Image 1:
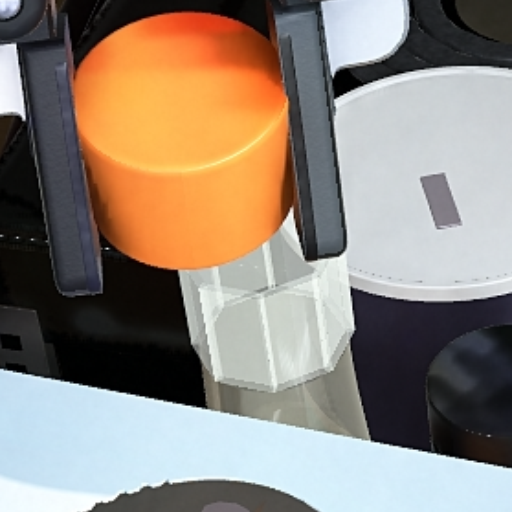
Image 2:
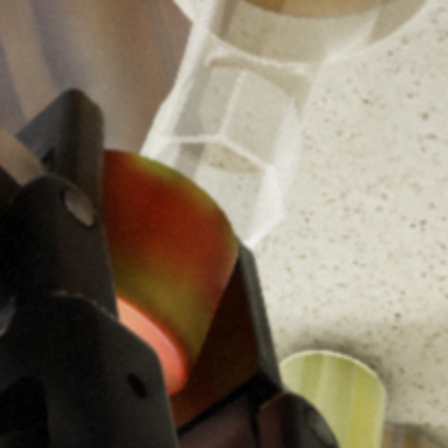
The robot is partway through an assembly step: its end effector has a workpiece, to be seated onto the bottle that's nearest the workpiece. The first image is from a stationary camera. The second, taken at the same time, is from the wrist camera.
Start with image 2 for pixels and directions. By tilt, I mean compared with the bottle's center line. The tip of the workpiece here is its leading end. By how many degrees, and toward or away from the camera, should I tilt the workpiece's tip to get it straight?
10.9 degrees, away from the camera.

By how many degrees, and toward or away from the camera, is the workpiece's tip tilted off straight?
10.9 degrees, toward the camera.

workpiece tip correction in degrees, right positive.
-5.1

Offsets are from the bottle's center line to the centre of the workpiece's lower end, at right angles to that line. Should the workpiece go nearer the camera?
No

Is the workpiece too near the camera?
Yes

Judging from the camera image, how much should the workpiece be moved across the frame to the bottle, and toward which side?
8.1 mm toward the right

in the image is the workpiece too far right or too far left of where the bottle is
too far left
